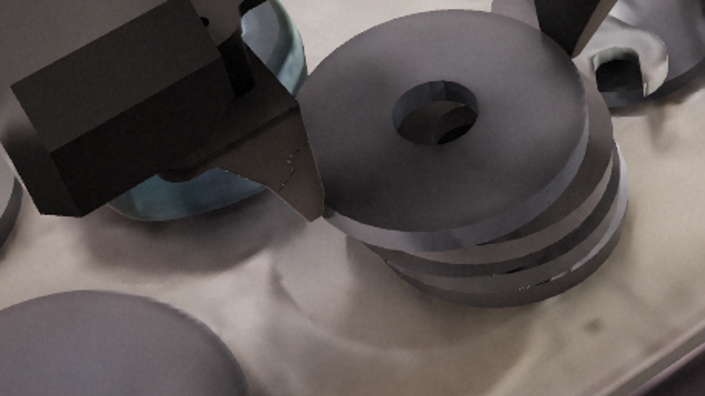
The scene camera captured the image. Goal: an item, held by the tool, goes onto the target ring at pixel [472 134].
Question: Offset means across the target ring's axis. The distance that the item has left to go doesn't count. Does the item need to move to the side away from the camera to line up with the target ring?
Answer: Yes
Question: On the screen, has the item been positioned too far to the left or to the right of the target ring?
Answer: It has been positioned too far to the left.
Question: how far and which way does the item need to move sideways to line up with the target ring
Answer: 8.5 mm right
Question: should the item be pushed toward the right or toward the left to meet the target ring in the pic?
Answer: toward the right
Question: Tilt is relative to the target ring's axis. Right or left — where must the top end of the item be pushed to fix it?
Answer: It must be pushed to the right.
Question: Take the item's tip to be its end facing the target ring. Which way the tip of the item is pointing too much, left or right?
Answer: It points too much to the right.
